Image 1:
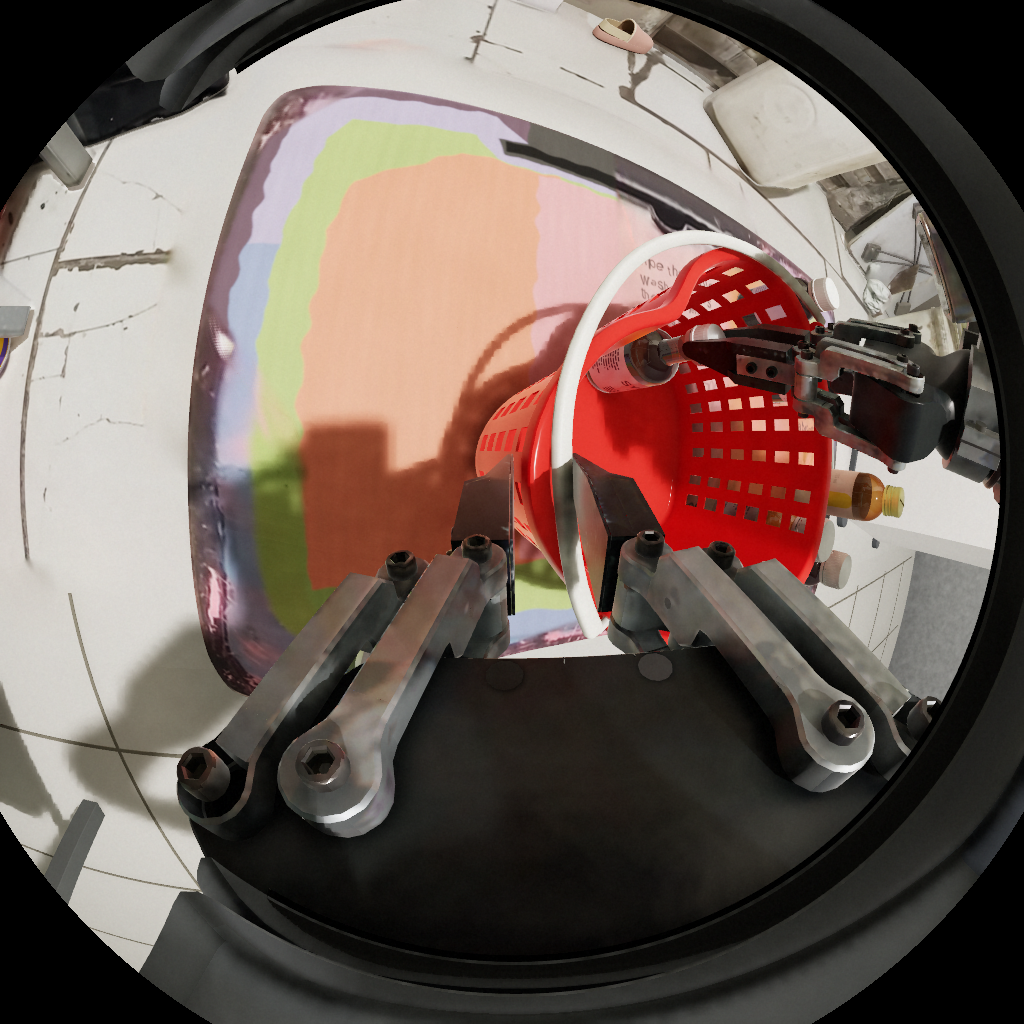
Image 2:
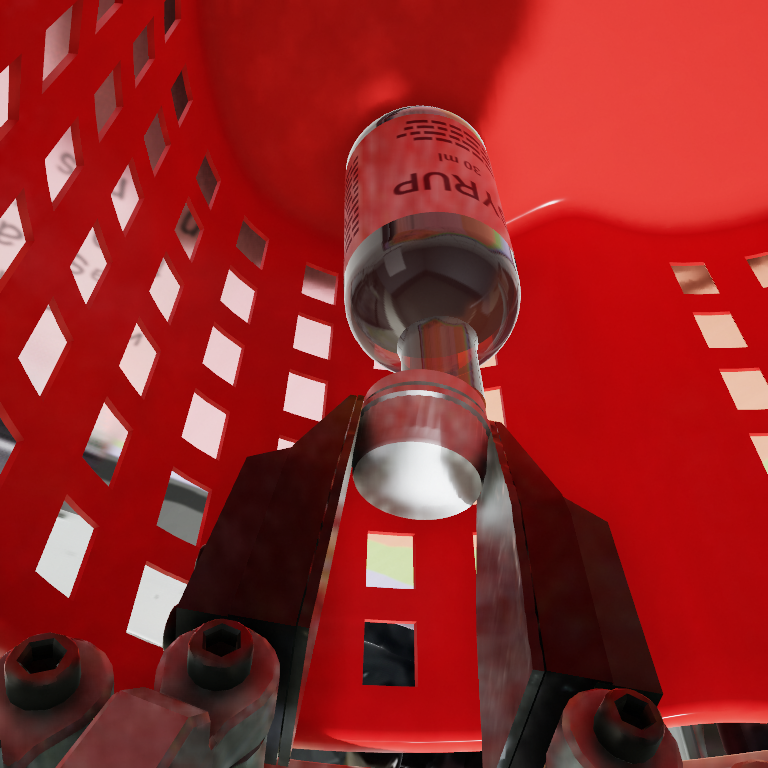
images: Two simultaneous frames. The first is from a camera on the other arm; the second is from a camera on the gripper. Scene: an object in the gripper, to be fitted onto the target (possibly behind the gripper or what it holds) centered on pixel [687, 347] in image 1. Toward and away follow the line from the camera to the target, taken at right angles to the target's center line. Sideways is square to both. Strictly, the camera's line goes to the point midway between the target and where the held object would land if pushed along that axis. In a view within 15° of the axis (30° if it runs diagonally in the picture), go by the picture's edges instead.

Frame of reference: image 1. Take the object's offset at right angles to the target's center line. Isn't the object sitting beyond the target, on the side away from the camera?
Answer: Yes

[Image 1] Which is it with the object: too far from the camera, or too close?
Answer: Too far from the camera, 4.4 mm.

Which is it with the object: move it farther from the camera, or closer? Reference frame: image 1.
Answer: Move it closer to the camera, 4.4 mm.

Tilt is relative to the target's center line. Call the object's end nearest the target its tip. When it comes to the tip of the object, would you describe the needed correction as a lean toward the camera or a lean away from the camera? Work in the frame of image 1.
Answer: Away

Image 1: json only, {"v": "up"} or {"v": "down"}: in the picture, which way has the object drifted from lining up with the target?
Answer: {"v": "down"}
